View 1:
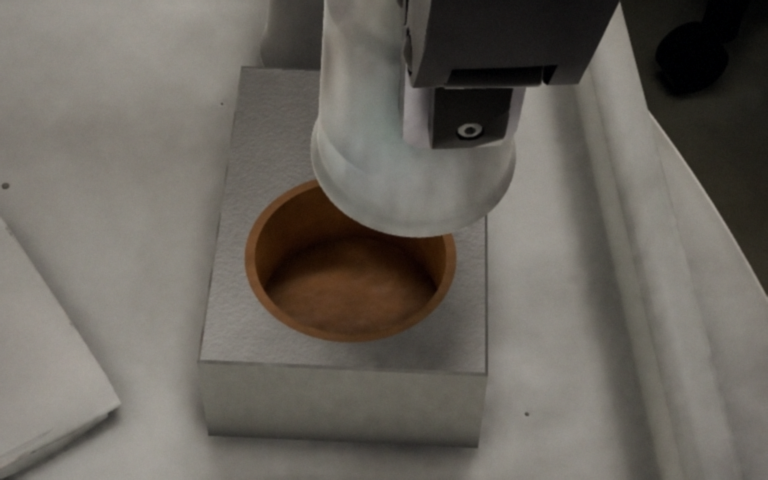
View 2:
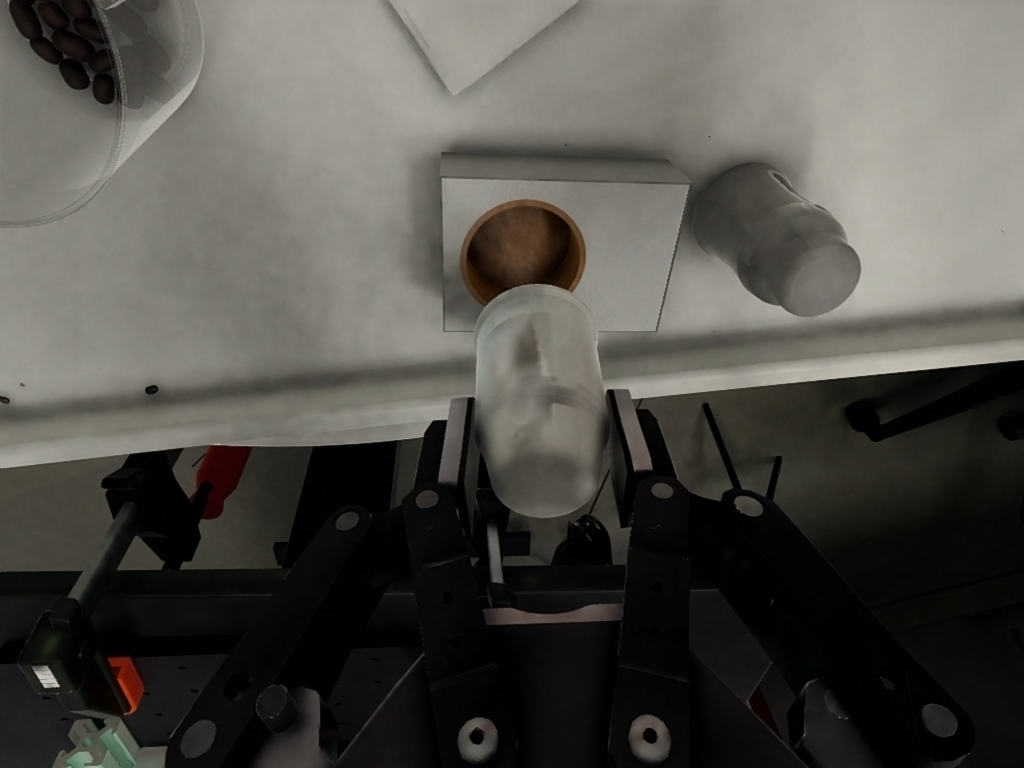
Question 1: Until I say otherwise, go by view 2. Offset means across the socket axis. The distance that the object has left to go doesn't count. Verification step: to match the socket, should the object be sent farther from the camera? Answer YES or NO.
NO
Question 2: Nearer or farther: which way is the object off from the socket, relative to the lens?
Farther
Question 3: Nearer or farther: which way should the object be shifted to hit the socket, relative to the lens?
Nearer
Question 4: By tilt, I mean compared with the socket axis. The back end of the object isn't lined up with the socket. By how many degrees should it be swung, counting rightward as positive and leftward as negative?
+4.9°
